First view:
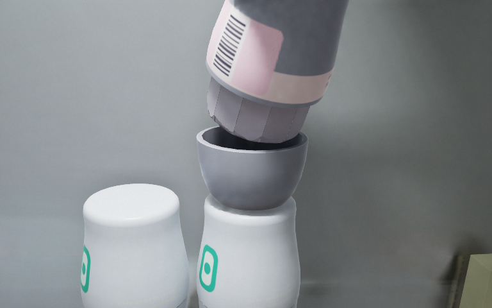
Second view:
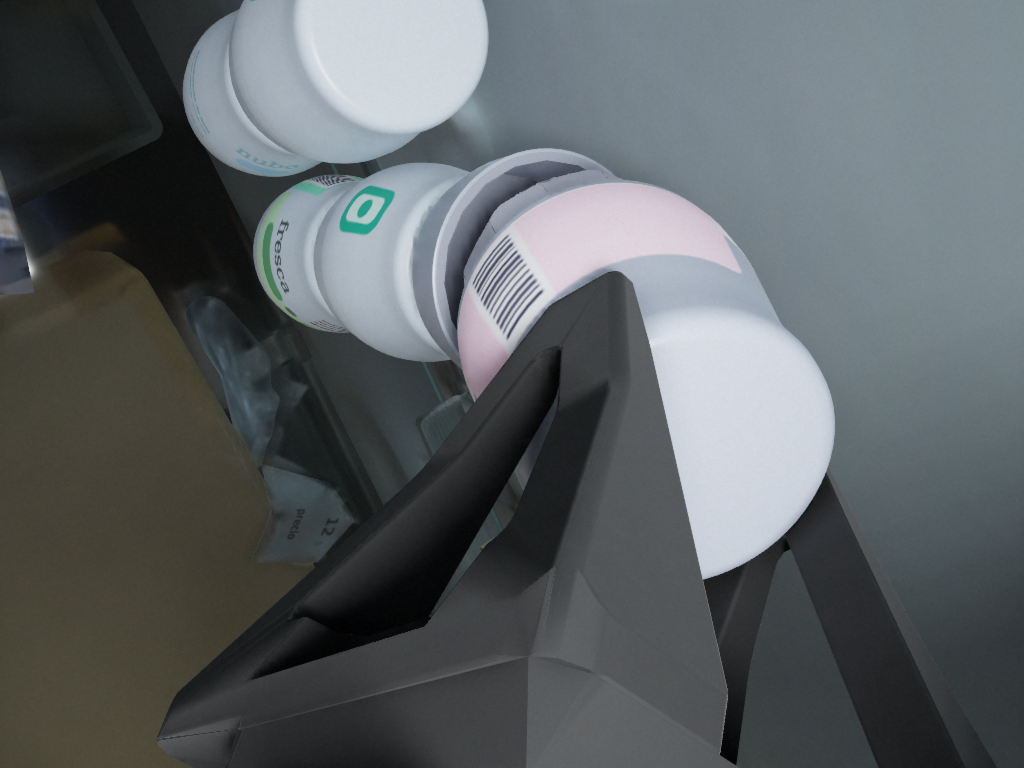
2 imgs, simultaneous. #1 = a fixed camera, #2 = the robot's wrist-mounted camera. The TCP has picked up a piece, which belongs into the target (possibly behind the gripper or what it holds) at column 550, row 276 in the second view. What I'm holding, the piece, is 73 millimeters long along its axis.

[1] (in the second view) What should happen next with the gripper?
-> Swing the piece's tail end 19.9 degrees toward the top of the picture and 13.0 degrees away from the viewer, pivoting on its leading end. Then push it straight in.
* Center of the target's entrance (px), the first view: (252, 136)
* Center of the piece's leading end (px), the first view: (253, 113)
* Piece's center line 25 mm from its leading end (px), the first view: (268, 66)
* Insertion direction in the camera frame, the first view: [-0.02, 0.96, 0.29]
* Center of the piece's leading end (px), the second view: (575, 279)
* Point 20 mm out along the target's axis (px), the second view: (597, 280)
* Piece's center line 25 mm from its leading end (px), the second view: (606, 329)
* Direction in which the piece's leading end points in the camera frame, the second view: [-0.17, -0.45, 0.87]
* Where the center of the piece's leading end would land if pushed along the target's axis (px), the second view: (550, 277)
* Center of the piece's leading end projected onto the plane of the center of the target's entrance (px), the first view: (253, 136)

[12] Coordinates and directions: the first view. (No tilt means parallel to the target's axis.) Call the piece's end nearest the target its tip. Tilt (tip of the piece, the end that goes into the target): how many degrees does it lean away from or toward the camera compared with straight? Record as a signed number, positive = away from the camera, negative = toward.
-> 19.6°

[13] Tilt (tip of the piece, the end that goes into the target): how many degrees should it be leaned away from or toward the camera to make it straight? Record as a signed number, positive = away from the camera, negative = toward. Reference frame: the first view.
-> -19.6°
